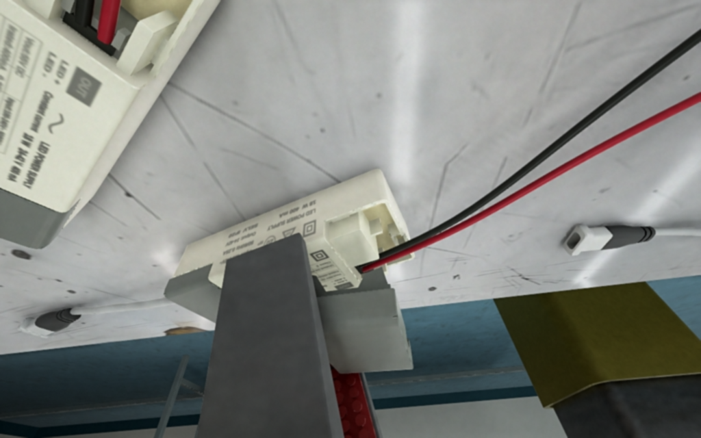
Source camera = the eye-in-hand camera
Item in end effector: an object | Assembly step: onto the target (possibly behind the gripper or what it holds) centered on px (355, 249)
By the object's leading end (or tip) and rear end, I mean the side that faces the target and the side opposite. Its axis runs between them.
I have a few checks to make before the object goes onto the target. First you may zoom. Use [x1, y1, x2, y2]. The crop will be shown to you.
[250, 190, 450, 390]
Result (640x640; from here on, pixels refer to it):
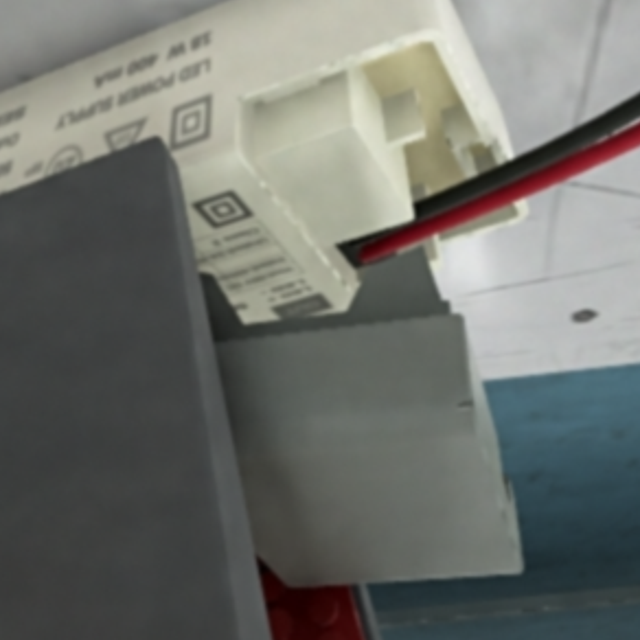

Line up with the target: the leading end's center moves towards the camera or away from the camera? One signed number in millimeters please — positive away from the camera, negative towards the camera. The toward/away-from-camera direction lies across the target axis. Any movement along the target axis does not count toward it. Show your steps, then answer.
Leading end at (349, 349), target at (338, 191)
Gap along the axis ≈ 20.4 mm
Pushed straight on, it lands at (336, 194)
Its miss has a component of 2.9 px away from the camera
Scale that way ≈ 5.19 px/mm
Offset = 2.9 / 5.19 = 0.6 mm
=> -0.6

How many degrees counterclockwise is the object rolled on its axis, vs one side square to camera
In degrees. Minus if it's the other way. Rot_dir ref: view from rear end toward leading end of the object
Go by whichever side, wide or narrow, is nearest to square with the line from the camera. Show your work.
Across its leading end, its midline runs from (249, 361) to (454, 337)
Square to the camera, that would run from (244, 350) to (455, 349)
So it's rolled about 13° counterclockwise
=> 13

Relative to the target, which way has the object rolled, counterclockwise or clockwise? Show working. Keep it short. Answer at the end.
Across its leading end, its midline runs from (249, 361) to (454, 337)
Matched to the target, that would run from (257, 370) to (449, 328)
So it's rolled about 11° clockwise
=> clockwise

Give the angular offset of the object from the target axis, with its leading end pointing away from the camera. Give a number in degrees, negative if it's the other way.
0

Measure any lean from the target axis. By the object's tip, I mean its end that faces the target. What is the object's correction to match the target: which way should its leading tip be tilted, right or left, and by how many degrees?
Left, 4 degrees

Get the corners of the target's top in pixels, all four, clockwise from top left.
(250, 160), (353, 123), (417, 219), (324, 248)

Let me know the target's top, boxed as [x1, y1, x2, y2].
[250, 123, 417, 248]

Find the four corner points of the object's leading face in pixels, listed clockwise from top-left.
(190, 270), (424, 238), (477, 412), (295, 430)

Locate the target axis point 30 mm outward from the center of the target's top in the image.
(359, 438)

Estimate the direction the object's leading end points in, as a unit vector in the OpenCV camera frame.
[0.01, -0.71, 0.70]
